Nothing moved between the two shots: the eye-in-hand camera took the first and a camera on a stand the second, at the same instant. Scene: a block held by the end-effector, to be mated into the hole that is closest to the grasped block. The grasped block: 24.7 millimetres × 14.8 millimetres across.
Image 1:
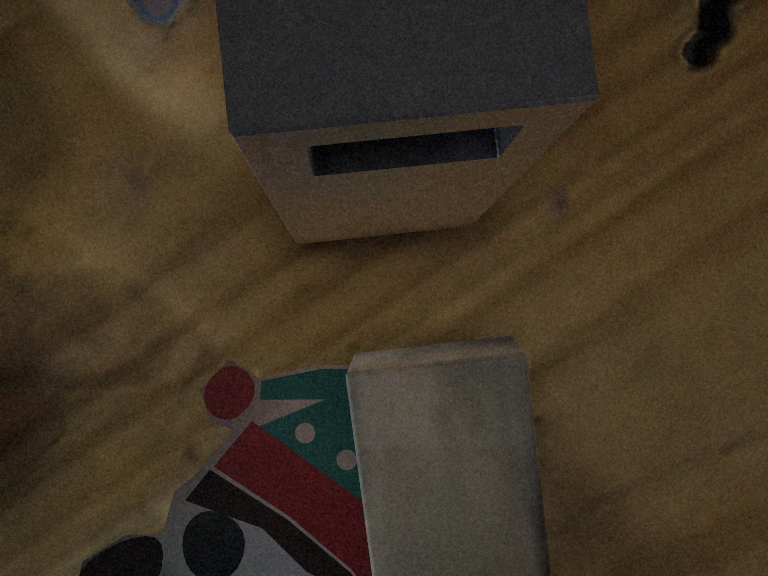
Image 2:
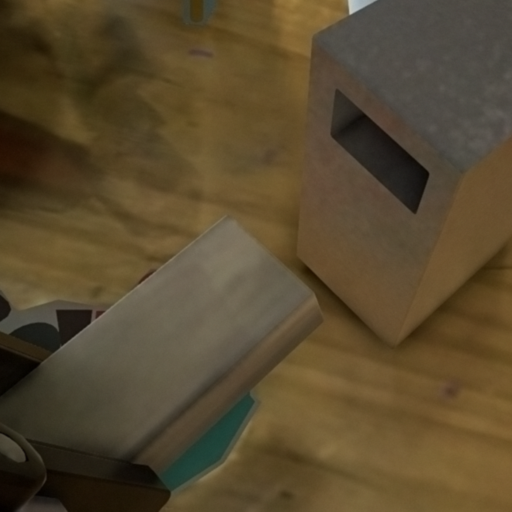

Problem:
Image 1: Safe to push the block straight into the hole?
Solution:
No. Swing the block's back end 9° toward the viewer, pivoting on its leading end. Roll it 6° clockwise, as seen from its back end. Shift the block 14.9 mm toward the viewer. Then guide it straight in.
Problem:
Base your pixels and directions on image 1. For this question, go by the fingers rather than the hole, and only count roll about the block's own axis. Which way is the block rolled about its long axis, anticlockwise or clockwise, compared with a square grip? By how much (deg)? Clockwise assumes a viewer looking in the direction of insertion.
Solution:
5° clockwise
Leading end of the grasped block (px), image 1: [434, 352]
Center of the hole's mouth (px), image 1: [411, 152]
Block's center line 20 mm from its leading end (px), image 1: [450, 486]
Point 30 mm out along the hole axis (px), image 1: [439, 390]
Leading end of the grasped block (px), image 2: [277, 267]
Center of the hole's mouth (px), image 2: [376, 153]
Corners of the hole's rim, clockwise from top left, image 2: [335, 86], [430, 173], [415, 215], [329, 135]
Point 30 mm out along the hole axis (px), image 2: [254, 239]
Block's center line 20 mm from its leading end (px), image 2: [194, 340]
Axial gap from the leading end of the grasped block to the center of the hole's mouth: 25.7 mm
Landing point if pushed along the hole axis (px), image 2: [372, 196]
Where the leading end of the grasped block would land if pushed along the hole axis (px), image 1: [413, 176]
